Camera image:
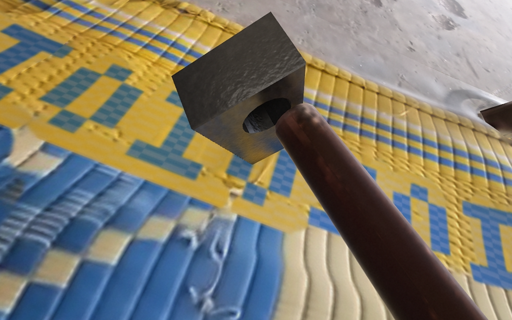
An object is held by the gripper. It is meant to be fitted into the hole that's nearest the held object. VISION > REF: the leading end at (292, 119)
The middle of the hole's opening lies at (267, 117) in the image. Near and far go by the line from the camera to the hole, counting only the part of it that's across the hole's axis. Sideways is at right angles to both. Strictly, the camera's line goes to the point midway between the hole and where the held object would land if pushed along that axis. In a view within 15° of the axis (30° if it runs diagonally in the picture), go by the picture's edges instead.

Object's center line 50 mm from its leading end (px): (361, 214)
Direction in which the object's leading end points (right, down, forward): [-0.45, -0.82, 0.35]
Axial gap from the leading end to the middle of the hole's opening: 5 mm
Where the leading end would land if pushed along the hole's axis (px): (287, 110)
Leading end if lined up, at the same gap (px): (271, 126)
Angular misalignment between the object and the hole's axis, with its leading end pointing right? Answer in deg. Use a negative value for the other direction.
-4
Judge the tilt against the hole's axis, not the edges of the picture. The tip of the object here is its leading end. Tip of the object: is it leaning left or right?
Left.
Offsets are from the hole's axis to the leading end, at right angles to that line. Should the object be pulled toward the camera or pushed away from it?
pulled
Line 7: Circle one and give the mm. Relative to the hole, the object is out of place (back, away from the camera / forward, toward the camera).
Back, away from the camera, 6 mm
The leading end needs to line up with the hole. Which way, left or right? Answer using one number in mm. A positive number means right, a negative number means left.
-10
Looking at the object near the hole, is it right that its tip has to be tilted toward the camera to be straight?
Yes
